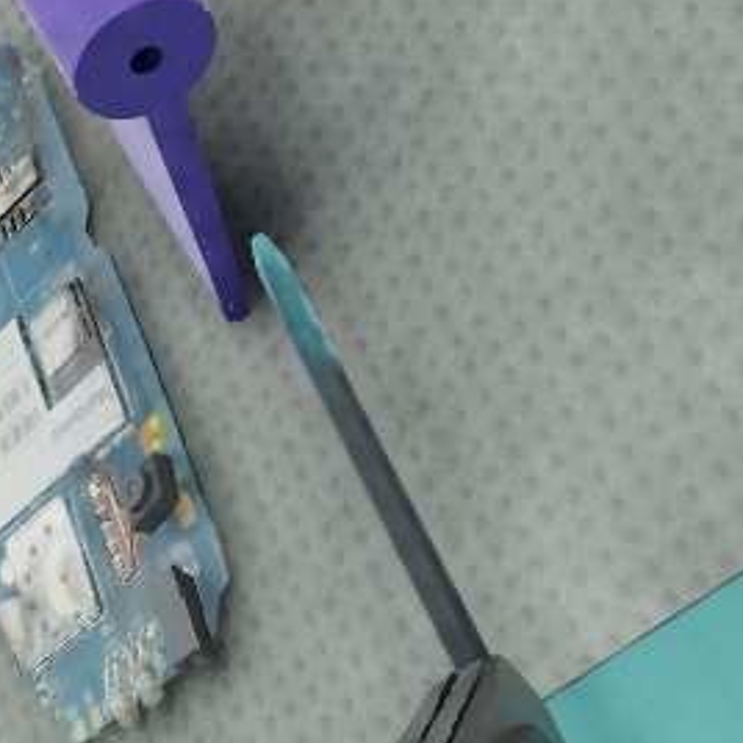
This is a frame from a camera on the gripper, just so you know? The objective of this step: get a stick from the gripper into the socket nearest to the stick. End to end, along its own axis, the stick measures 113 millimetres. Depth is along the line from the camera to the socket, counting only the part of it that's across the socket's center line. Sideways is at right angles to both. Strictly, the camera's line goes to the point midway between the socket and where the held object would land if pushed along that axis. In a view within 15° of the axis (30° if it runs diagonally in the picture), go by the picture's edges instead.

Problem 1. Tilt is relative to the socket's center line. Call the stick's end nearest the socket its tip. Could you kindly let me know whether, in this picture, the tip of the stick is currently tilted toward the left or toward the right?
The tip is tilted toward the right.
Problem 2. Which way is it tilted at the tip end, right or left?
right
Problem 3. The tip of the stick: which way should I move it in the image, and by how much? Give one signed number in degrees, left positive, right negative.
4.6°
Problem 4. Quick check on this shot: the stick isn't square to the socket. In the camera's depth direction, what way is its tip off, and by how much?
Away from the camera, 4.2°
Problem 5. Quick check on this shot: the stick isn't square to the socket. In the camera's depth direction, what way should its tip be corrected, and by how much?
Toward the camera, 4.2°
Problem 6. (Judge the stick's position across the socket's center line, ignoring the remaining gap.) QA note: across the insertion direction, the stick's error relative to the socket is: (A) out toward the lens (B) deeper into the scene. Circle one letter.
B
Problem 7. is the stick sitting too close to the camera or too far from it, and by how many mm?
too far from the camera, 7 mm
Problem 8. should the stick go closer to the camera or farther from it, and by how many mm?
closer to the camera, 7 mm
